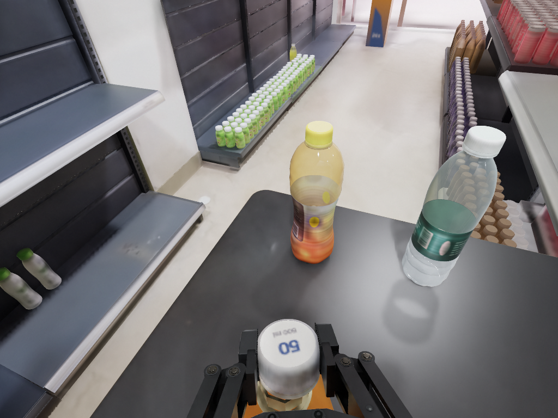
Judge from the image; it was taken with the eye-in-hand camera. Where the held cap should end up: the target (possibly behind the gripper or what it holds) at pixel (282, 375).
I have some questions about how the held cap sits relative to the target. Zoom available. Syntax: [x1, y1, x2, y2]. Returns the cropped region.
[240, 280, 360, 400]
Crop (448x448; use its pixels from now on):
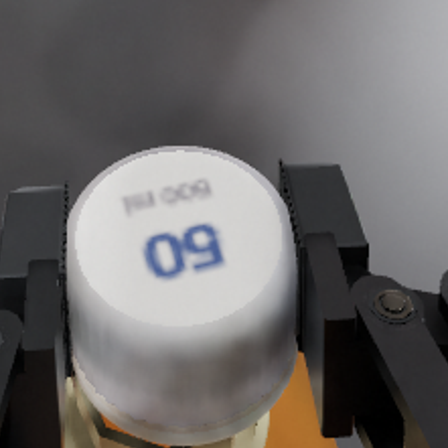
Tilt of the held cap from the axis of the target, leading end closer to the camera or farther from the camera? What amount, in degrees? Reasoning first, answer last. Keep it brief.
If it were straight, the held cap would be seen about 20° from end-on
It's seen about 35° from end-on
Its top leans 35 - 20 = 15° farther from the camera, so its leading end points closer to the camera
Answer: 15° closer
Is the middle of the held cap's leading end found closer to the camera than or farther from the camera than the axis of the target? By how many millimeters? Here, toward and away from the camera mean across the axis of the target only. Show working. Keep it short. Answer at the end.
Leading end at [183, 332], target at [159, 356]
Gap along the axis ≈ 8.3 mm
Pushed straight on, it lands at [184, 353]
Its miss has a component of 1.7 px farther from the camera
Scale that way ≈ 7.33 px/mm
Offset = 1.7 / 7.33 = 0.2 mm
Answer: 0.2 mm farther
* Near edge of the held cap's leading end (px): [190, 447]
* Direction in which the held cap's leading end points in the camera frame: [0.05, 0.89, 0.46]
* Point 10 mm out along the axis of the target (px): [158, 330]
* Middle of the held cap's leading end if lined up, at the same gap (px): [158, 335]
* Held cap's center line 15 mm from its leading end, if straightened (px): [182, 288]
